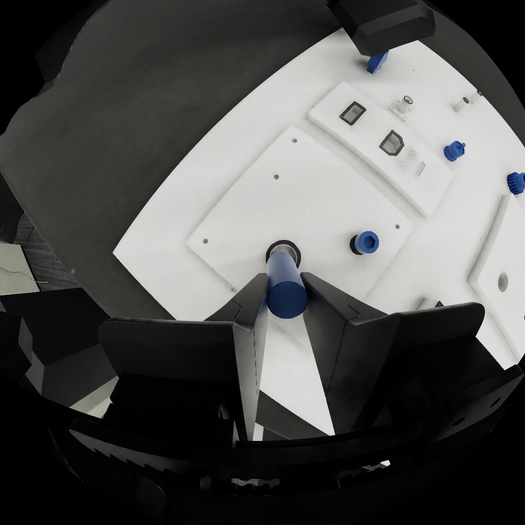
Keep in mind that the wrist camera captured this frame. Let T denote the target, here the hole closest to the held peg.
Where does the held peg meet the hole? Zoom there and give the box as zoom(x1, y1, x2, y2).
zoom(220, 230, 330, 340)
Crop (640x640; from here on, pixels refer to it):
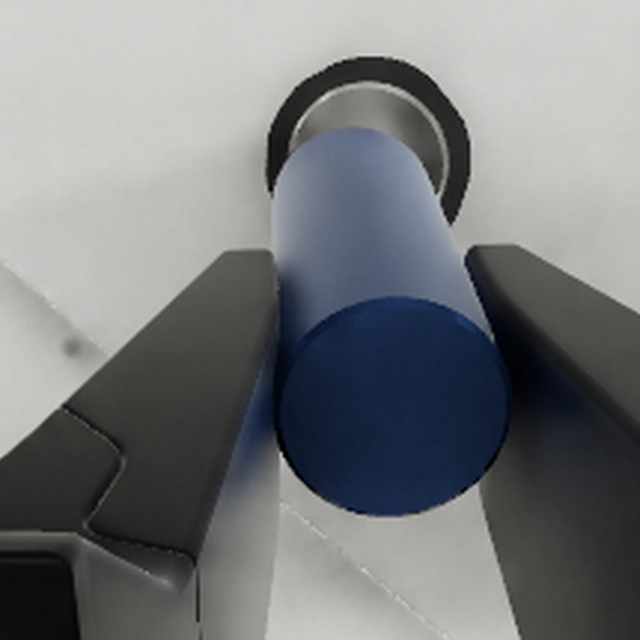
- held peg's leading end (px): (352, 204)
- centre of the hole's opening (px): (368, 162)
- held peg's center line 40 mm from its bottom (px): (382, 354)
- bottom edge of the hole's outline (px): (368, 244)
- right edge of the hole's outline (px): (449, 162)
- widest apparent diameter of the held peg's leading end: 161 px
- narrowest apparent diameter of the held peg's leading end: 155 px
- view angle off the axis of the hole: 2 degrees
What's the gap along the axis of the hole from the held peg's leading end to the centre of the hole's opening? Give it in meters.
Can't tell exactly from nearly end-on: about 0.000 to 0.011 m. A side view would help.
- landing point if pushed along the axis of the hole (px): (351, 205)
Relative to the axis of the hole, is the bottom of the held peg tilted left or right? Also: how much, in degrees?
left, 2 degrees
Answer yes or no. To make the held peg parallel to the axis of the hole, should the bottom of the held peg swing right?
yes
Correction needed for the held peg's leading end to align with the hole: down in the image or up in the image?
up
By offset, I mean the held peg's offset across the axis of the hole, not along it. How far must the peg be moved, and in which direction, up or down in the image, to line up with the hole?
4 mm up
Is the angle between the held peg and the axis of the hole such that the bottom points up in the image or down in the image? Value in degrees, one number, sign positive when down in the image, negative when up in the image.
-16
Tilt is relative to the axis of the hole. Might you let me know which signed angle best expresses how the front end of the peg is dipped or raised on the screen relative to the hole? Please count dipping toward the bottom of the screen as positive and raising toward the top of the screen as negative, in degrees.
-16°
